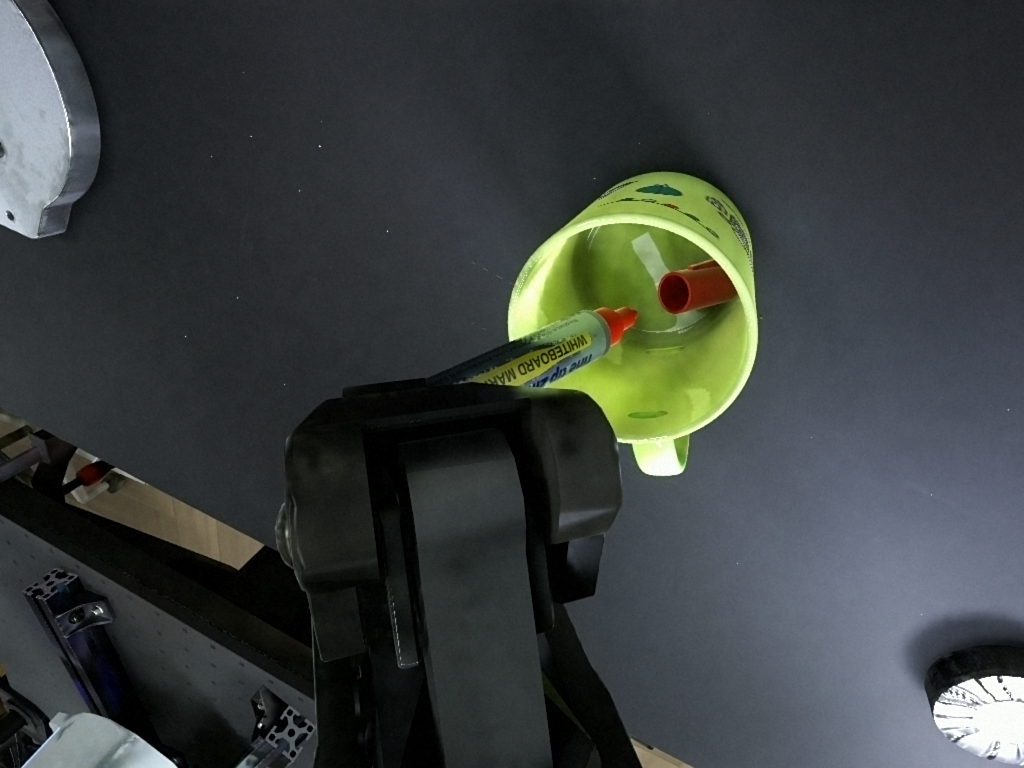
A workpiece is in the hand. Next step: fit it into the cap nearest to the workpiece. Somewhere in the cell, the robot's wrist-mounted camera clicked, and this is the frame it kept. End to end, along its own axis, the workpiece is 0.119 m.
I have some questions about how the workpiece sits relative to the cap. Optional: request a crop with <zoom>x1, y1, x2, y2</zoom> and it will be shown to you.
<zoom>530, 190, 780, 440</zoom>
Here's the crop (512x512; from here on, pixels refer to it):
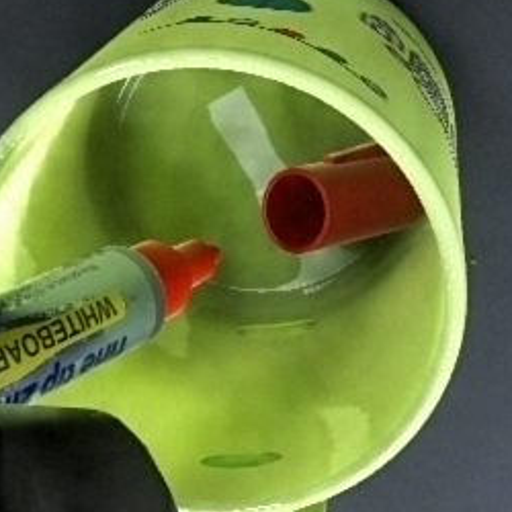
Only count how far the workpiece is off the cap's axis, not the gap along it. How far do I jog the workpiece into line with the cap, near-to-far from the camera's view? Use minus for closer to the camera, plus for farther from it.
+7 mm
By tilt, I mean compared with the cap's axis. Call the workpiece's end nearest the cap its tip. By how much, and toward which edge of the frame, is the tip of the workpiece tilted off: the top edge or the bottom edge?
9° toward the top edge
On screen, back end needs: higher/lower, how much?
Higher, 9°
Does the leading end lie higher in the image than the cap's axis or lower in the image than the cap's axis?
Lower
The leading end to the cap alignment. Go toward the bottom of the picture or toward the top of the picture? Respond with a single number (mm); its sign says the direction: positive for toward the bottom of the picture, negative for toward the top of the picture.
-4
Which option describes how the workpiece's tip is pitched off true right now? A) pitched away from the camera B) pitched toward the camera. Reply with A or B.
A
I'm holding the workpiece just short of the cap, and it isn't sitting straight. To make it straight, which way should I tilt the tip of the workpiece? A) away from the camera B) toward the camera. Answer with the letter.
B
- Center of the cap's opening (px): (294, 211)
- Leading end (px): (218, 250)
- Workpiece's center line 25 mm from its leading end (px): (133, 291)
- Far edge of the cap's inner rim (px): (266, 217)
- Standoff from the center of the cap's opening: 31 mm
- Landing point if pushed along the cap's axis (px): (326, 226)
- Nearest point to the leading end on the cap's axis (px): (186, 233)
